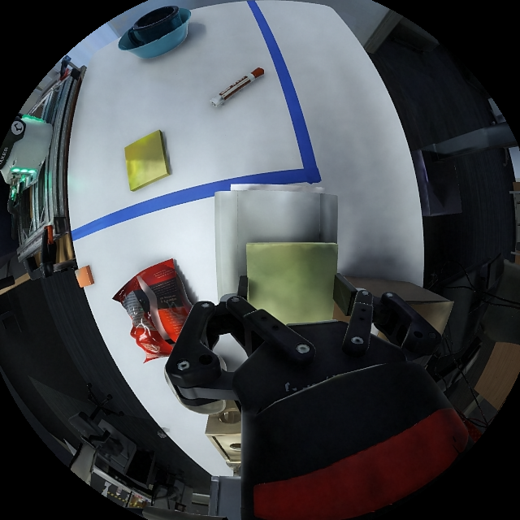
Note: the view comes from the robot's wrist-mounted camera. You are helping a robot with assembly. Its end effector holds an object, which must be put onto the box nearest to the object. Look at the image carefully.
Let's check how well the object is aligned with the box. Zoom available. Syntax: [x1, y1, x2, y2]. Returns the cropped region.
[70, 160, 370, 460]
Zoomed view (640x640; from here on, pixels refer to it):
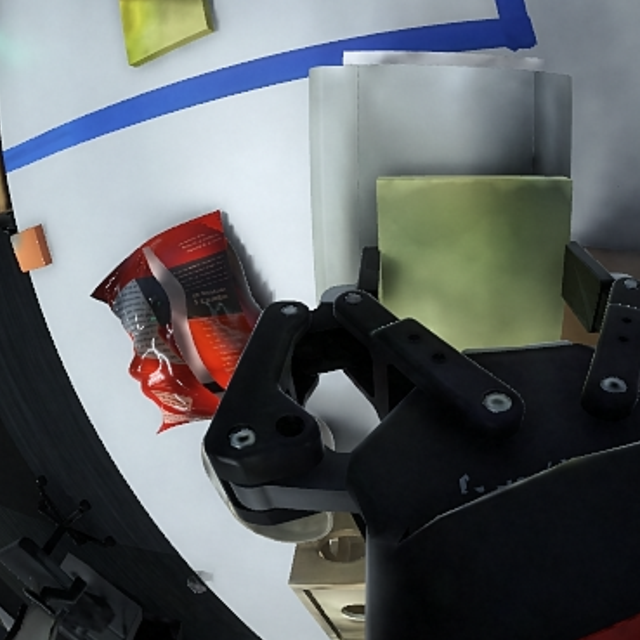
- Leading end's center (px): [473, 268]
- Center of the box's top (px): [446, 198]
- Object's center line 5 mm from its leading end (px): [476, 271]
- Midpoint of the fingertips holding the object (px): [470, 257]
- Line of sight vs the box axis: 11°
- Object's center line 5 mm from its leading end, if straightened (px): [476, 271]
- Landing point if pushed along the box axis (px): [471, 264]
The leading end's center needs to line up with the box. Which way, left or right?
Left
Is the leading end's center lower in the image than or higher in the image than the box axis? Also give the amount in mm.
28.4 mm lower
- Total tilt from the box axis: 1°
